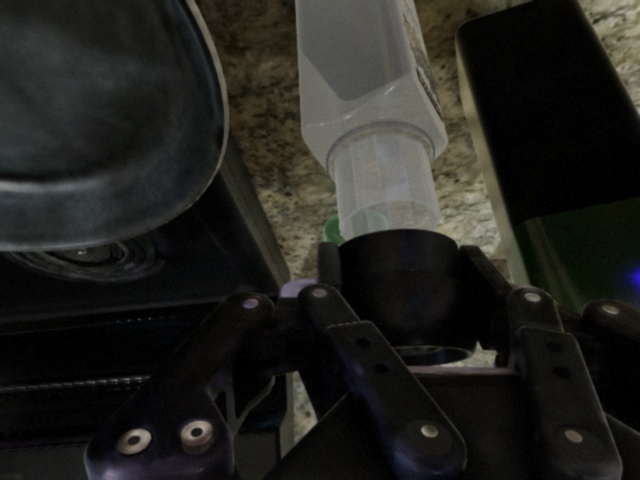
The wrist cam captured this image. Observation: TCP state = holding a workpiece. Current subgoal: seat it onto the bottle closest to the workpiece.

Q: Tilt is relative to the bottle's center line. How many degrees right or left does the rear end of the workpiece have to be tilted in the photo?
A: 3° right.
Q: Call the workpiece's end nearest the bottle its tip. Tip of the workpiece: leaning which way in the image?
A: Right
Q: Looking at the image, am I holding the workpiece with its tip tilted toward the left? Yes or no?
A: No
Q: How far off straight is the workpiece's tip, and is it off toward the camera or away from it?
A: 4°, toward the camera
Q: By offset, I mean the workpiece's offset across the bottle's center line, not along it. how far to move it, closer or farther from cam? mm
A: farther, 4.9 mm
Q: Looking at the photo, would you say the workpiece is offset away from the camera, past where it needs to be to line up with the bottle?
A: No
